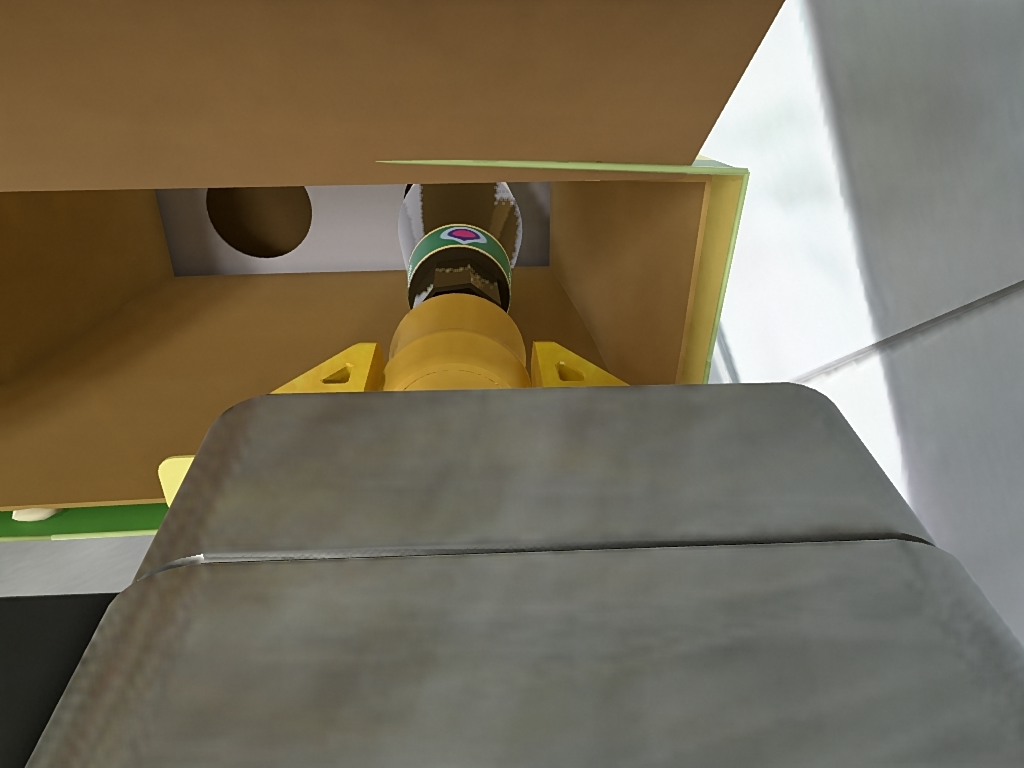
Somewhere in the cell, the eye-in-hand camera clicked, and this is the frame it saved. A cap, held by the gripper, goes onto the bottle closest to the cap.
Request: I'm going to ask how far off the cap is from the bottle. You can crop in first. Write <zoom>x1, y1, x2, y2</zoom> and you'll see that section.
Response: <zoom>300, 200, 560, 460</zoom>
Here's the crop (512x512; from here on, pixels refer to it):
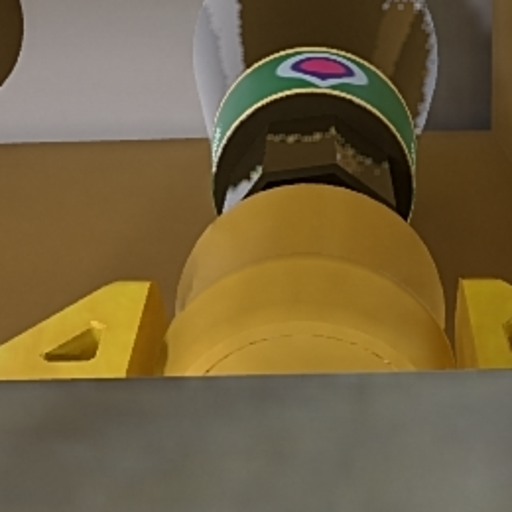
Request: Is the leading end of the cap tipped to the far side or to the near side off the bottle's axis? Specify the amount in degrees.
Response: near side, 3°
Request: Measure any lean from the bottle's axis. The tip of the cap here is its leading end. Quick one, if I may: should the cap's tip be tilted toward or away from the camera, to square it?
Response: Away
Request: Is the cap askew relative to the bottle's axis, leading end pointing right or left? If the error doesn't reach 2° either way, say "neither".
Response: neither
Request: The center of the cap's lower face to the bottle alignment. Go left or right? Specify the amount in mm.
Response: 0.0 mm
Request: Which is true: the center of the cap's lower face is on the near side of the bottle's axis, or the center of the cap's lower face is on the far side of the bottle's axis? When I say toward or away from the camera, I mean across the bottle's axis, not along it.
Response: near side
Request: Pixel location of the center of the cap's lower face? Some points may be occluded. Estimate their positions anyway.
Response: (311, 307)
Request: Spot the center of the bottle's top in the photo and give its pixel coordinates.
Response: (312, 253)
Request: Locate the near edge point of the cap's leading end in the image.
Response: (314, 182)
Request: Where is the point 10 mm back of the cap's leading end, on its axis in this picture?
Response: (310, 343)
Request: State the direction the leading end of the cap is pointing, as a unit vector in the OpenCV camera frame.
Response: [-0.05, -0.47, 0.88]
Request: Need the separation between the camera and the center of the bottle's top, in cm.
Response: 18.3 cm
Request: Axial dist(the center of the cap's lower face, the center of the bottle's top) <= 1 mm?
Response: no
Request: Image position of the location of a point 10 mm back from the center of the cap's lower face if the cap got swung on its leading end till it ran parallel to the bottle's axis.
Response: (311, 339)
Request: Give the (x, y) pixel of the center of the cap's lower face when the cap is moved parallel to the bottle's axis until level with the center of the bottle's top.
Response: (313, 240)
